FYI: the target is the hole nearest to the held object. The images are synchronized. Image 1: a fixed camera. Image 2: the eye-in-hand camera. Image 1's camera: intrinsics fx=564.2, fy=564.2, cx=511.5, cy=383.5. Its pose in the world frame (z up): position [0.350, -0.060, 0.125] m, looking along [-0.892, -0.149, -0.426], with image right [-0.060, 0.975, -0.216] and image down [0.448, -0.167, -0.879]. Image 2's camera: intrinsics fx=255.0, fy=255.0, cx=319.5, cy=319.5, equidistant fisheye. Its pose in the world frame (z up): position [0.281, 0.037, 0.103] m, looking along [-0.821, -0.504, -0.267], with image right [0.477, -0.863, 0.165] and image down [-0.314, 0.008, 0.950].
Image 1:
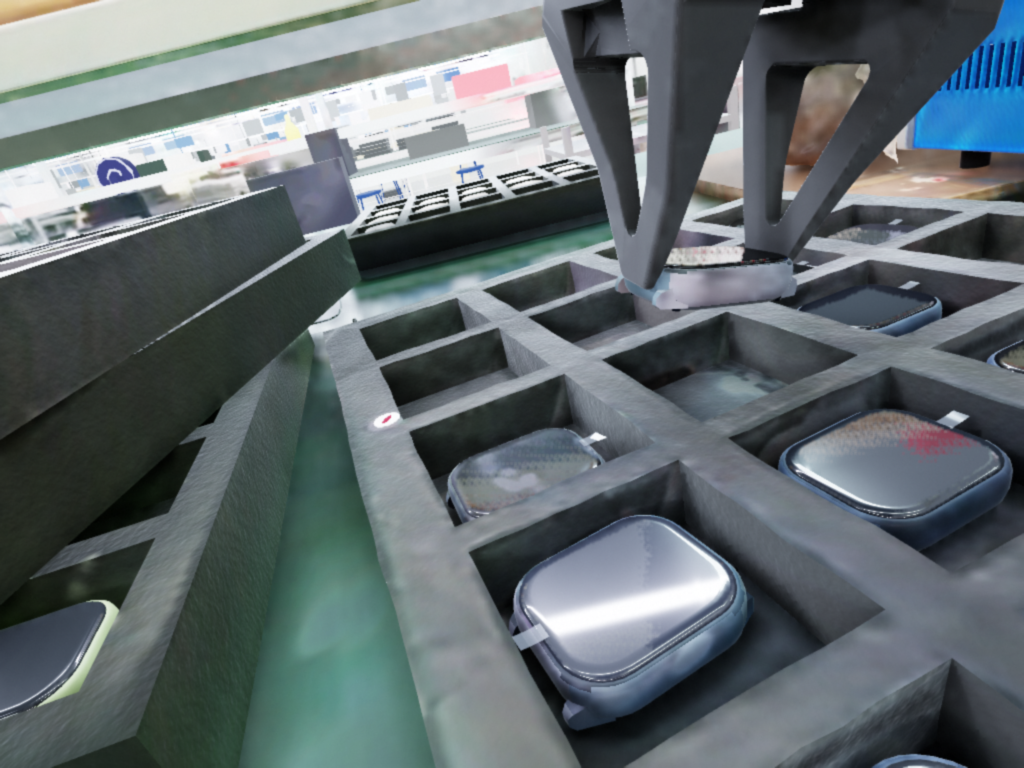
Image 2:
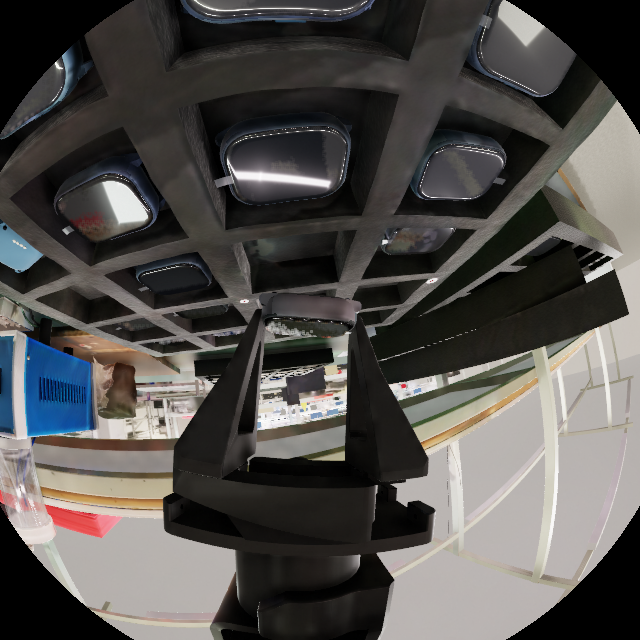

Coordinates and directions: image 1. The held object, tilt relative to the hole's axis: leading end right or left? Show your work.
Leading end at [701, 299]
10 mm back along its center line: [704, 268]
If it were straight, that would be at [699, 269]
The difference has a component of 5.1 px right
At about 3.4 px/mm, that's 5.1 / 3.4 = 1.5 mm
Its tail end leans asin(1.5 / 10) = 9° that way, so its leading end points left
Answer: left
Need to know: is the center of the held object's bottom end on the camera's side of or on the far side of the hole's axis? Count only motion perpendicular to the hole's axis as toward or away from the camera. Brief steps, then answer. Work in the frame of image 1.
Image 1: leading end at [701, 299], hole at [717, 357]
Image 2: leading end at [308, 302], hole at [294, 266]
Let g be the gap along the axis, d the offset away from image 1's camera, and s the offset to the right in image 1
s ≈ -3.4 mm
In image 1 it looks 18.9 mm out along the axis: 0.9 g + 0.44 d = 18.9
In image 2 it looks 4.4 mm across the axis (right is positive): -0.64 d - 0.77 s = 4.4
Solving: g = 22.4 mm, d = -2.8 mm
Answer: camera's side
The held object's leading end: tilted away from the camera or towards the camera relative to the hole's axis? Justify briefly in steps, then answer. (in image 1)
If it were straight, the held object would be seen about 70° from end-on
It's seen about 78° from end-on
Its tail end leans 78 - 70 = 8° away from the camera, so its leading end points towards the camera
Answer: towards
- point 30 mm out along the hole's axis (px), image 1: [711, 272]
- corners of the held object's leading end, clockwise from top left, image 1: [623, 295], [723, 285], [788, 304], [675, 316]
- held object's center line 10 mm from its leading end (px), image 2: [307, 321]
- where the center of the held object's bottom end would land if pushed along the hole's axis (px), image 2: [302, 264]
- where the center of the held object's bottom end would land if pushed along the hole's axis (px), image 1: [706, 362]
